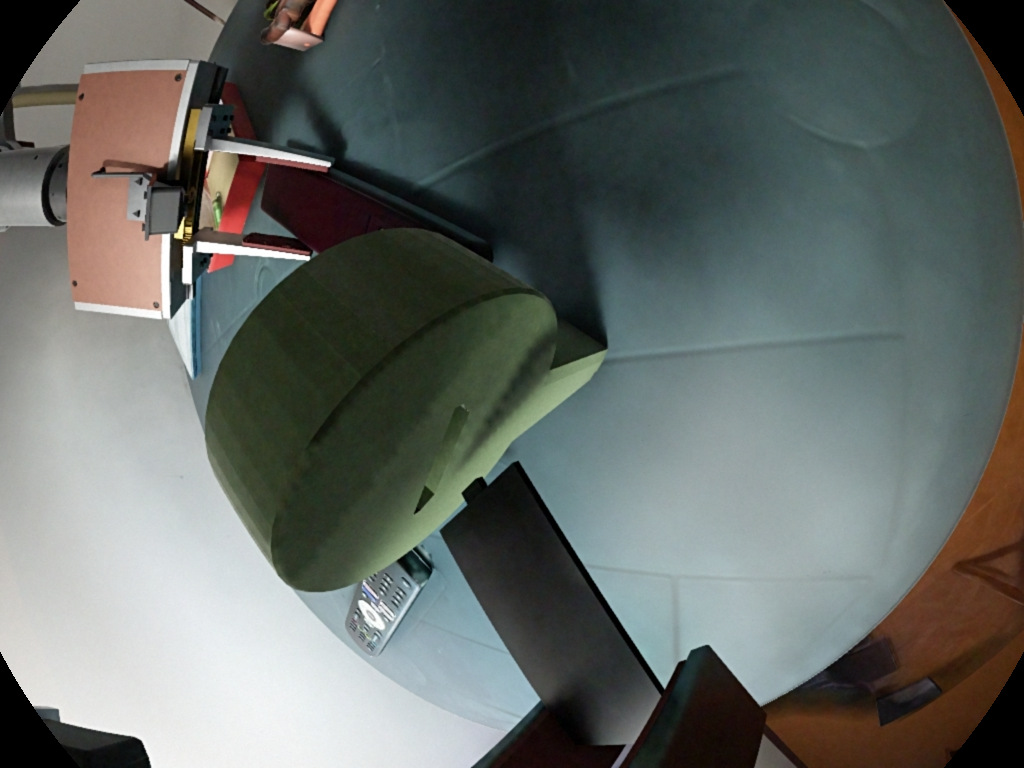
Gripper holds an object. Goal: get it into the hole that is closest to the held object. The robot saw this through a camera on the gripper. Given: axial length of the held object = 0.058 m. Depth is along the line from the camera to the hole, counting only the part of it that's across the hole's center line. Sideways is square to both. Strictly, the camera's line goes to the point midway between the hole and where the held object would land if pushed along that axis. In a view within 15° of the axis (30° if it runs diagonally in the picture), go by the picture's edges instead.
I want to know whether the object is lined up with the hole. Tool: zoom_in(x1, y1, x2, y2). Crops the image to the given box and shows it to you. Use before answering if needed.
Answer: zoom_in(280, 178, 870, 768)
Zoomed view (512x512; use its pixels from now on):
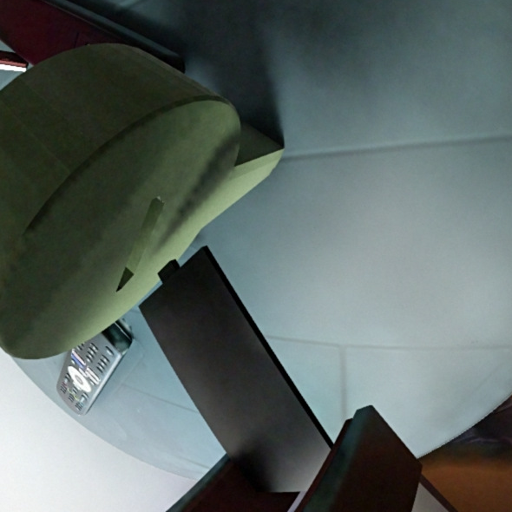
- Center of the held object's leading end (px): (166,266)
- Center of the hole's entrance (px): (139,247)
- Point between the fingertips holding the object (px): (320,459)
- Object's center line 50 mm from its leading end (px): (287,461)
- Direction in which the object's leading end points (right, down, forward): [-0.50, -0.77, 0.39]
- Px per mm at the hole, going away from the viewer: 1.5
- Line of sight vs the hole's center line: 71°
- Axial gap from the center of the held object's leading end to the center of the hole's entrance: 7.4 mm
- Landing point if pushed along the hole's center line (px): (141,244)
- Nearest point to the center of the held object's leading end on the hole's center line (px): (164,269)
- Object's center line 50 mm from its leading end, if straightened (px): (349,407)
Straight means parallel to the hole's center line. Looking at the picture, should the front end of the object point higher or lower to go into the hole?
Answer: lower
